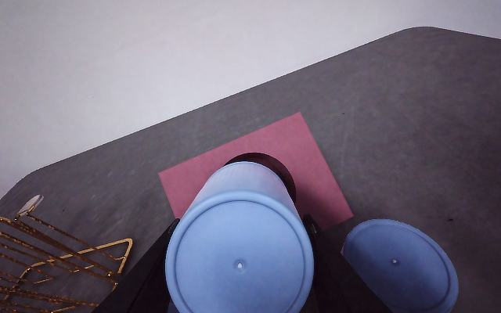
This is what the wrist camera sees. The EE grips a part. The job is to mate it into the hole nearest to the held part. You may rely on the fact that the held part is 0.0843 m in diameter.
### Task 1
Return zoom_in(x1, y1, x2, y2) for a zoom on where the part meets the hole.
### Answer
zoom_in(150, 120, 330, 300)
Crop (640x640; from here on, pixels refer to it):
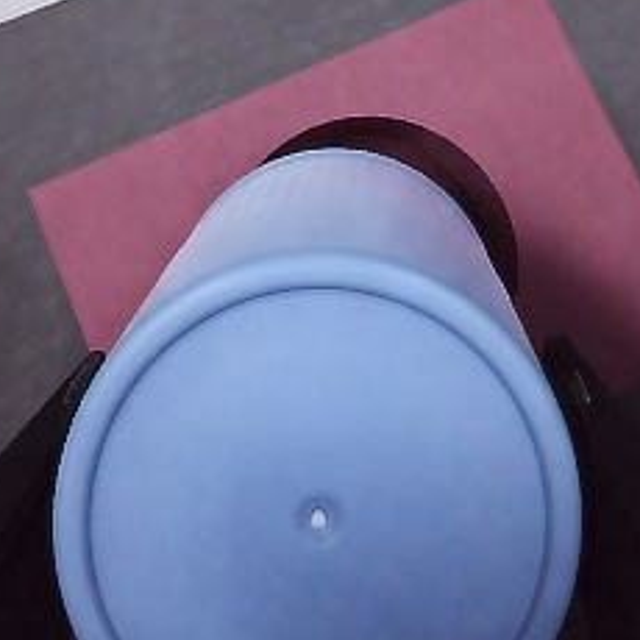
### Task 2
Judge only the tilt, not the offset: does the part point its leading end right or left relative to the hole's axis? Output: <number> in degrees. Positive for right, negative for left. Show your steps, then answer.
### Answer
Leading end at (335,310)
50 mm back along its center line: (330,366)
If it were straight, that would be at (334,336)
The difference has a component of 3.5 px left
At about 5.3 px/mm, that's 3.5 / 5.3 = 0.7 mm
Its rear end leans asin(0.7 / 50) = 1° that way, so its leading end points right
Answer: +1
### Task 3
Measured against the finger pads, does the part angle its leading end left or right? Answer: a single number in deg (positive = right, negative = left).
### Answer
-1
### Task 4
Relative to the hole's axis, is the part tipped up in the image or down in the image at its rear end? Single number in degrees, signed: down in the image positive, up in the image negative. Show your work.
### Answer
Leading end at (335,310)
50 mm back along its center line: (330,366)
If it were straight, that would be at (334,336)
The difference has a component of 30.4 px down in the image
At about 5.49 px/mm, that's 30.4 / 5.49 = 5.5 mm
Its rear end leans asin(5.5 / 50) = 6° that way, so its leading end points up in the image
Answer: +6
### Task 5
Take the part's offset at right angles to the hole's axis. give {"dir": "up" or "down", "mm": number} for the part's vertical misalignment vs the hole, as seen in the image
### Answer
{"dir": "down", "mm": 11.6}
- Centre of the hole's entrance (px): (369,263)
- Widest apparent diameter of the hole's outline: 304 px
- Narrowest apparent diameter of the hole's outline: 297 px
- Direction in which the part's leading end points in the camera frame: [-0.01, 0.05, 1.00]
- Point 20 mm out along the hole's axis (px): (373,265)
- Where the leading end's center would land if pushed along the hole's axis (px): (335,304)
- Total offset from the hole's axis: 15.2 mm
